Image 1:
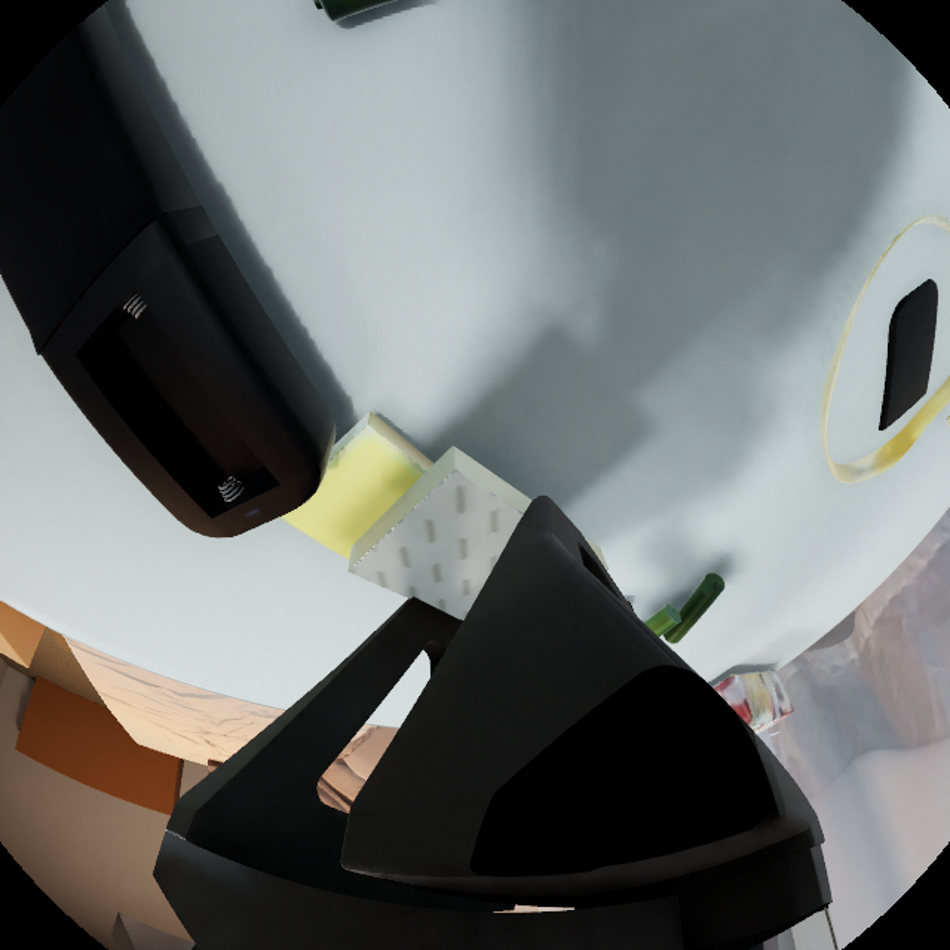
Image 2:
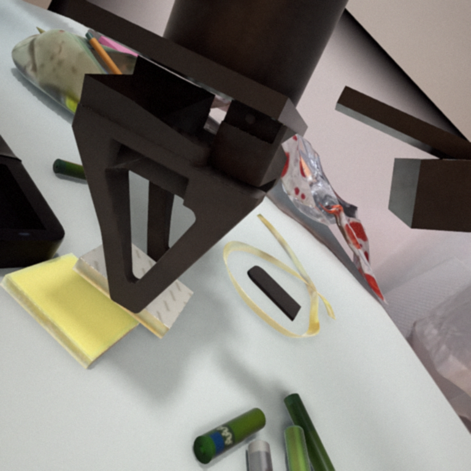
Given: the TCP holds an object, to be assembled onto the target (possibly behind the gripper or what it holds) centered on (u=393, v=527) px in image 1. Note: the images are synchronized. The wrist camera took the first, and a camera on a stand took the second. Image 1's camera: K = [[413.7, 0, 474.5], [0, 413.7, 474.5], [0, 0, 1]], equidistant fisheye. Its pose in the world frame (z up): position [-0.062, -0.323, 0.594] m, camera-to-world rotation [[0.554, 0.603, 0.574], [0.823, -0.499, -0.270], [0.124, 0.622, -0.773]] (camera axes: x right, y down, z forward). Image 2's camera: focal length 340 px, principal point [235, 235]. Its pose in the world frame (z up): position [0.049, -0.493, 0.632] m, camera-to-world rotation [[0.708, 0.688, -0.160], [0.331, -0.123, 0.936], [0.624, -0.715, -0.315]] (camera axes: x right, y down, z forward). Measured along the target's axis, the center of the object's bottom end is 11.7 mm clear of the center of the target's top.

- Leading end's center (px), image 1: [482, 549]
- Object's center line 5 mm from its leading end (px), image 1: [484, 565]
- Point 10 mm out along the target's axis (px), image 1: [392, 557]
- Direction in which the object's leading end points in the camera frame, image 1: [-0.10, -0.62, 0.77]
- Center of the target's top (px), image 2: [80, 299]
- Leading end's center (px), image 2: [135, 287]
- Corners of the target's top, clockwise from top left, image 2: [5, 275], [72, 252], [141, 318], [92, 359]
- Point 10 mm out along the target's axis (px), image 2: [91, 284]
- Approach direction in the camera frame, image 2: [-0.62, 0.72, 0.31]
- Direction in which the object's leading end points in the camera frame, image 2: [-0.61, 0.72, 0.33]
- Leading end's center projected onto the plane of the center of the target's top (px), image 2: [122, 302]
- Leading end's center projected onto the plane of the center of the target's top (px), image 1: [476, 514]
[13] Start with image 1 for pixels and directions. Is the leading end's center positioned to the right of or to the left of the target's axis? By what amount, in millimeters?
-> Right, 21.5 mm
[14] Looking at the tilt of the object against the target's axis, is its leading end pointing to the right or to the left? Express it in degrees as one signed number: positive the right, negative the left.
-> 1
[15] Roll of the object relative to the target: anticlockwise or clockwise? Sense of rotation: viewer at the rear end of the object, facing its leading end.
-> Anticlockwise
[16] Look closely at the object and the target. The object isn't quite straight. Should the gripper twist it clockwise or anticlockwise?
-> clockwise
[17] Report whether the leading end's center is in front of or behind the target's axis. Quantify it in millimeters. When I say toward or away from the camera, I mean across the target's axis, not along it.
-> In front, 2.5 mm
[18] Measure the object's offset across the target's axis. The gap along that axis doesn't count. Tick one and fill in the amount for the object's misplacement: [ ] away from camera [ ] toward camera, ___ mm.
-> Toward camera, 2.5 mm
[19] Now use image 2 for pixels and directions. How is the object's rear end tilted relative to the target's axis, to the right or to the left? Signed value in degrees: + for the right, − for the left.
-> -1
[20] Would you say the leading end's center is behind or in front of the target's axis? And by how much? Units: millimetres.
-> Behind, 14.1 mm
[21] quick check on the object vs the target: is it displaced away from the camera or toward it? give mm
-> away from the camera, 14.1 mm
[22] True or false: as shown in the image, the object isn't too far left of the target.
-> True
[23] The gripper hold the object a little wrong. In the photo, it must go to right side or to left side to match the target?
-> Left side
